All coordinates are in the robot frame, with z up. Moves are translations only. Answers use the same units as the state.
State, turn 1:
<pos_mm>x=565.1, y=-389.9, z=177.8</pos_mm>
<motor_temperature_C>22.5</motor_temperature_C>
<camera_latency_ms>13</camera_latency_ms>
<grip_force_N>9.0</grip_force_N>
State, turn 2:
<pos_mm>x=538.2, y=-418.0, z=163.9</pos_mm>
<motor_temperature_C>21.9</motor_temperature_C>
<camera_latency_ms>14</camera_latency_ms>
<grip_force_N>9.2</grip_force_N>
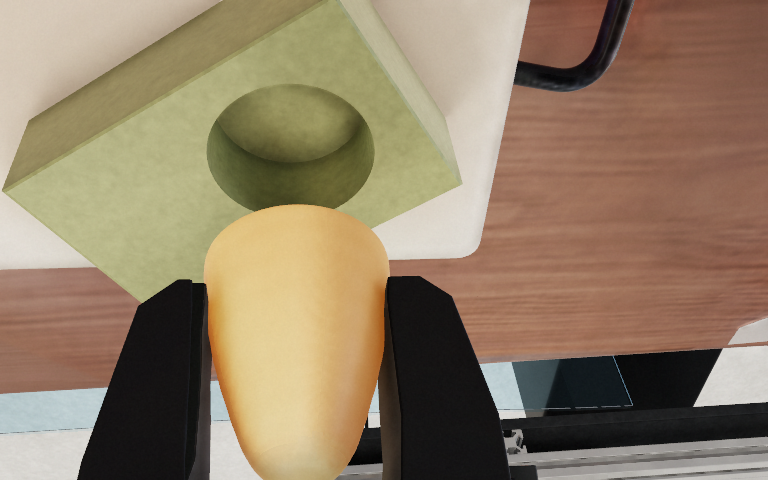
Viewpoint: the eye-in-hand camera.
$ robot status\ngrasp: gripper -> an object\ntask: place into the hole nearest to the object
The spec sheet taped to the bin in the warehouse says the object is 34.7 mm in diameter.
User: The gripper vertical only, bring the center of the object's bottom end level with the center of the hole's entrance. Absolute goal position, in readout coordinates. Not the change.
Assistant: x=538.2, y=-418.0, z=134.8
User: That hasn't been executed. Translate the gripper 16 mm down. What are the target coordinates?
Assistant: x=538.2, y=-418.0, z=147.9
